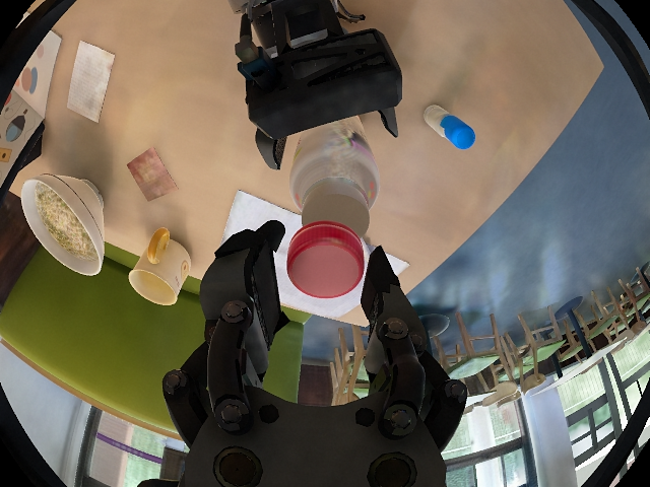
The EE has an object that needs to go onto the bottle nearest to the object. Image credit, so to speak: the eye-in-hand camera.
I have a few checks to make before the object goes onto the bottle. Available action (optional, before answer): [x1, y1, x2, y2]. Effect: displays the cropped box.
[250, 150, 410, 310]
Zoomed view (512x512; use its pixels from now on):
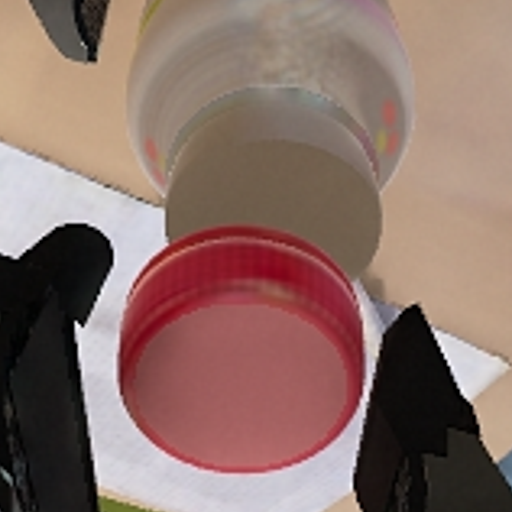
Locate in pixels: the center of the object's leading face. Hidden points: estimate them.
x=242, y=327
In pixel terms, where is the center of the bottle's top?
x=273, y=233
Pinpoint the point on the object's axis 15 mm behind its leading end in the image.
x=240, y=381
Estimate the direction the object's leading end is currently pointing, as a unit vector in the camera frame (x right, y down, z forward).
[0.02, -0.55, 0.84]
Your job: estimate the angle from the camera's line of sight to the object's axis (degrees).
35.4°
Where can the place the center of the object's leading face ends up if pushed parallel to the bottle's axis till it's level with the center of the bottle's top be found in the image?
x=242, y=293
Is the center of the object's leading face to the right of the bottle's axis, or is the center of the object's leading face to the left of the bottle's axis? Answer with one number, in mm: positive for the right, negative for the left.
-5.4
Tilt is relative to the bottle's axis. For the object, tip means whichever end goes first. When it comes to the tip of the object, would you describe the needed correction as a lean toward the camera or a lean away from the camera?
Toward
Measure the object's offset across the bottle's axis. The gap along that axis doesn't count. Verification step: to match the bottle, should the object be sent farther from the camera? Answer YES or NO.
NO
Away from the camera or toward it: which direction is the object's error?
Away from the camera.
